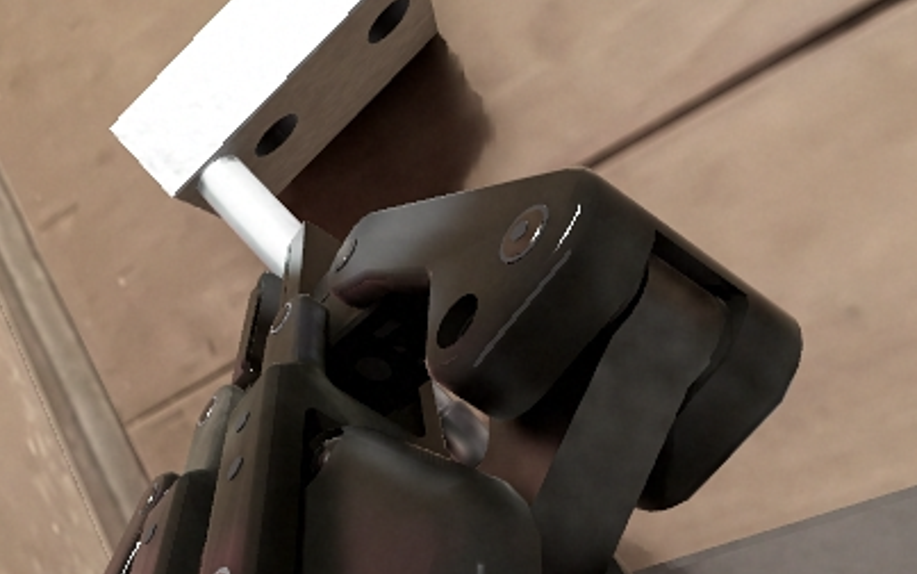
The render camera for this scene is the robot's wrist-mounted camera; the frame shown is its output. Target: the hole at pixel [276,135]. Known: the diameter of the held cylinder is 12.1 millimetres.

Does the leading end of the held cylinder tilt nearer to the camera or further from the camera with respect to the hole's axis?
Further
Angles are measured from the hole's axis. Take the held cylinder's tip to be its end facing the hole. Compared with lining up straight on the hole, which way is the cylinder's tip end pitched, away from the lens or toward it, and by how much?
Away from the lens, 5°
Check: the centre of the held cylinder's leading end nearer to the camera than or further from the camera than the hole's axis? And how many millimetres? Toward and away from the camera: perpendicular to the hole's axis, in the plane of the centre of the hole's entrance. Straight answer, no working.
10.5 mm nearer
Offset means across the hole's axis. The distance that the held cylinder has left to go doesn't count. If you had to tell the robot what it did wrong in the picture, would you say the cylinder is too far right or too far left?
I'd say it's too far left.
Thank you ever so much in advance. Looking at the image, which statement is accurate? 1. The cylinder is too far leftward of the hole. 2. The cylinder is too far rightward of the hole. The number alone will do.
1
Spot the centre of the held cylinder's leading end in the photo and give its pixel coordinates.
[217, 174]
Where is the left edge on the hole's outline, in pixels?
[256, 155]
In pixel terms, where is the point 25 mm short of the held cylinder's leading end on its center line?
[285, 246]
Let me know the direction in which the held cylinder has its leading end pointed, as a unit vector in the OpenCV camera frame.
[-0.64, -0.67, 0.38]
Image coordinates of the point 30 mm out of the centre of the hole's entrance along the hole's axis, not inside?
[360, 219]
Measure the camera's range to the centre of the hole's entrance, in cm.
20.6 cm
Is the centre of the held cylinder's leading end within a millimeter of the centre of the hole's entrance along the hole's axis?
Yes
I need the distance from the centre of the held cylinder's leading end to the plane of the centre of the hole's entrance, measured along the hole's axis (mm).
0.6
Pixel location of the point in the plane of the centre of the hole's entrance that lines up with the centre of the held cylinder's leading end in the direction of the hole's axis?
[215, 172]
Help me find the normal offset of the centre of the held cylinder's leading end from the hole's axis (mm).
19.9
